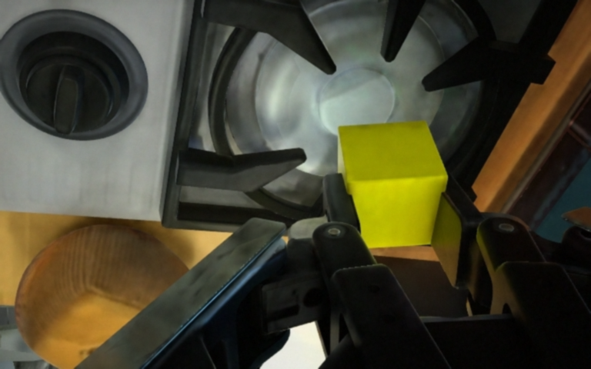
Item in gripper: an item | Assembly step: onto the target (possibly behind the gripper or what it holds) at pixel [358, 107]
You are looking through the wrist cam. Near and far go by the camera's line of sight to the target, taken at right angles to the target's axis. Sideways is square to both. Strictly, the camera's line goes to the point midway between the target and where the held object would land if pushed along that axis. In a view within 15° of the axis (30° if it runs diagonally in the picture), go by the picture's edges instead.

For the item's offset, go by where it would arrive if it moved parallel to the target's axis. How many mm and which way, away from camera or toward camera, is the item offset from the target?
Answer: 1.3 mm away from the camera.

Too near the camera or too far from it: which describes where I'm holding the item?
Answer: Too far from it.

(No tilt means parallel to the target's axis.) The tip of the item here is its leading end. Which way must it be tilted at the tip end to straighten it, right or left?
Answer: left

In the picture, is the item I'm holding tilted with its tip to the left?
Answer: No
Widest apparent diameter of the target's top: 76 px
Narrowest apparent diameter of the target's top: 62 px
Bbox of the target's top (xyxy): [322, 73, 394, 139]
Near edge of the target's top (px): (342, 79)
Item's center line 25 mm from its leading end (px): (392, 206)
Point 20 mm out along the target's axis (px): (374, 135)
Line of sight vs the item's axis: 39°
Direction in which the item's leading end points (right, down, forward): [-0.04, -0.66, 0.75]
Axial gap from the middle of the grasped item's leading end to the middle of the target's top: 30.6 mm
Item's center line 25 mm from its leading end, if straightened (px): (405, 202)
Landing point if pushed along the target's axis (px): (354, 113)
